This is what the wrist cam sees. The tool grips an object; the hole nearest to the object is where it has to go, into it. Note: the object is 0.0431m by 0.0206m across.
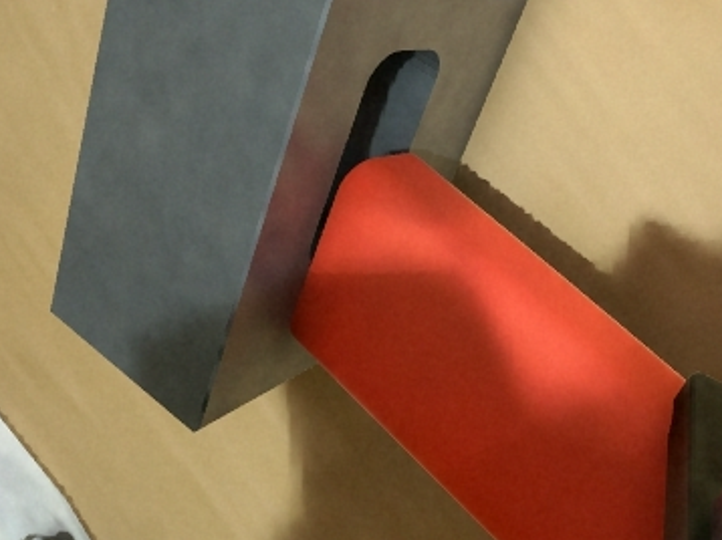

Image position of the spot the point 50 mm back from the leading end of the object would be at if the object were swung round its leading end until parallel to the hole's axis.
(566, 396)

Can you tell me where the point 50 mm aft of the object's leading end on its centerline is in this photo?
(542, 421)

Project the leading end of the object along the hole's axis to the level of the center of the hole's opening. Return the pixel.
(342, 240)

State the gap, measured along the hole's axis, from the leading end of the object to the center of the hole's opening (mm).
3 mm

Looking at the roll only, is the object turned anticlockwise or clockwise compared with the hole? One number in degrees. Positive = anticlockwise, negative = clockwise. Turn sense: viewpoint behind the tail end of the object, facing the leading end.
+3

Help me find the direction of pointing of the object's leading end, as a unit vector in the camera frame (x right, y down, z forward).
[-0.72, -0.58, 0.38]

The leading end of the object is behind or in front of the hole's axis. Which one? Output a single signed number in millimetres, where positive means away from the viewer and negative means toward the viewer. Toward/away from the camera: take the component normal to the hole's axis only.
+8

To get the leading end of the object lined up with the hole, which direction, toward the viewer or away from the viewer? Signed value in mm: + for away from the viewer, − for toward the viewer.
-8

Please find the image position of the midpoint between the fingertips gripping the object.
(668, 508)

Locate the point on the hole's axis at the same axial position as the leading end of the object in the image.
(386, 167)

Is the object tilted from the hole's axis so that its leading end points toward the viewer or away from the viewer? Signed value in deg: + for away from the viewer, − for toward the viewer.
+6

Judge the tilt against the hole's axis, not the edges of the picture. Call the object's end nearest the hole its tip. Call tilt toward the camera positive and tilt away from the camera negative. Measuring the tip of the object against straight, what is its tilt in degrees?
-6°

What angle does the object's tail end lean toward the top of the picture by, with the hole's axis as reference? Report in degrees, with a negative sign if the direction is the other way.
-6

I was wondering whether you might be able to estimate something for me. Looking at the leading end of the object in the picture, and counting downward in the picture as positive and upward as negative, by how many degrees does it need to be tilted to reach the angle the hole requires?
+6°

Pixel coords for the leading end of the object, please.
(353, 247)

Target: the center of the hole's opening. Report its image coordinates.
(375, 160)

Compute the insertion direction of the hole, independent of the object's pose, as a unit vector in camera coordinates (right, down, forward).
[-0.81, -0.52, 0.28]

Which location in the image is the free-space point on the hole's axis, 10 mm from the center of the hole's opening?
(416, 187)

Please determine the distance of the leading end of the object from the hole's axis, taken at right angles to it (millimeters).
18 mm
